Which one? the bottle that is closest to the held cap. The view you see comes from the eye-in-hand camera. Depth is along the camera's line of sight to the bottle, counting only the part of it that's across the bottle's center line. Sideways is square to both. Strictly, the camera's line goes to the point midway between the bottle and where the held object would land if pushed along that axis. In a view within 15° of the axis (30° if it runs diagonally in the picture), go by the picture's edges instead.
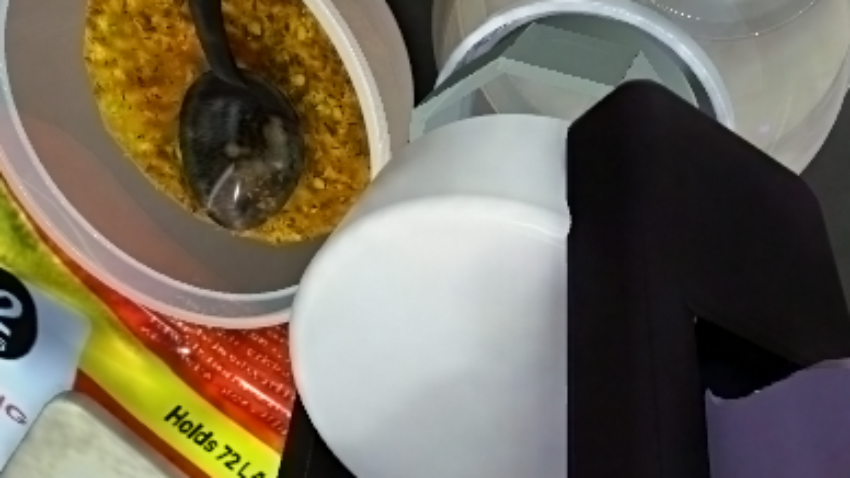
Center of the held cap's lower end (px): [538, 289]
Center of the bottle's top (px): [534, 200]
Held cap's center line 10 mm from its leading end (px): [505, 365]
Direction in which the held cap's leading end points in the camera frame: [0.23, -0.41, 0.88]
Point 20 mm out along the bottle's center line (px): [455, 326]
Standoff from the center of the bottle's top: 9 mm
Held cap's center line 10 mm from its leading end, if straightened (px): [499, 361]
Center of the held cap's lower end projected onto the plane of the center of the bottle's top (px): [567, 234]
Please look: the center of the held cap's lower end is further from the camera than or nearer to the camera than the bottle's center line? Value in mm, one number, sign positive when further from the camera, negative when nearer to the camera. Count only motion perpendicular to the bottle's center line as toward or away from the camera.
+1
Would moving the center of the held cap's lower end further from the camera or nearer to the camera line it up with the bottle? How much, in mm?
Nearer, 1 mm
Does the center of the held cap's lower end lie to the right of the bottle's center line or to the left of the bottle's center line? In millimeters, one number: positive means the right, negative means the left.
+4
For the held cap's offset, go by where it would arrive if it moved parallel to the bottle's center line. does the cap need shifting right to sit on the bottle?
no
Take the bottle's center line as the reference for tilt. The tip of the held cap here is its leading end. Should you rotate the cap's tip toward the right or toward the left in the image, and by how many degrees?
Toward the right, 3°
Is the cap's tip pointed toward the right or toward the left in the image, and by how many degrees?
Toward the left, 3°
